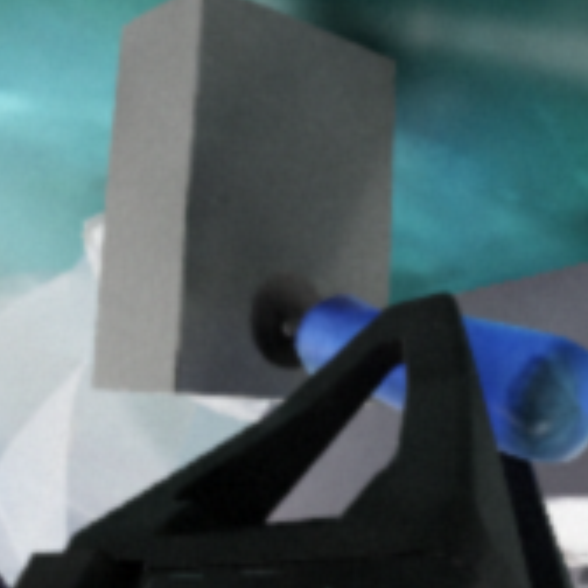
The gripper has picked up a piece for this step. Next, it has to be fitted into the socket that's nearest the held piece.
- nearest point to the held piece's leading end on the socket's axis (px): (295, 319)
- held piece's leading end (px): (289, 326)
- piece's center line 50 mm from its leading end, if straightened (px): (457, 319)
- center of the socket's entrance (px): (288, 319)
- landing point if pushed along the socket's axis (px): (282, 327)
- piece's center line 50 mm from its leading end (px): (427, 365)
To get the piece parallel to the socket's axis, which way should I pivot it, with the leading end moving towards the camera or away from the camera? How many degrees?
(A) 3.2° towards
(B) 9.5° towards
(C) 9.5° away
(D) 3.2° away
B
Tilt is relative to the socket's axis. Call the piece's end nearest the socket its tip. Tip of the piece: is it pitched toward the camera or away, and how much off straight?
Away, 9.5°
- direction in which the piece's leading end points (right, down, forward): [-0.49, -0.17, 0.86]
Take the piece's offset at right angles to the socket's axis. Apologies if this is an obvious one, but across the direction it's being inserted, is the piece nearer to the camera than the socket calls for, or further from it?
nearer
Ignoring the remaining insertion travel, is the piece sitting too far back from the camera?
No.
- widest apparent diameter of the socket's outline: 99 px
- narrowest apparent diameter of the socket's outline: 74 px
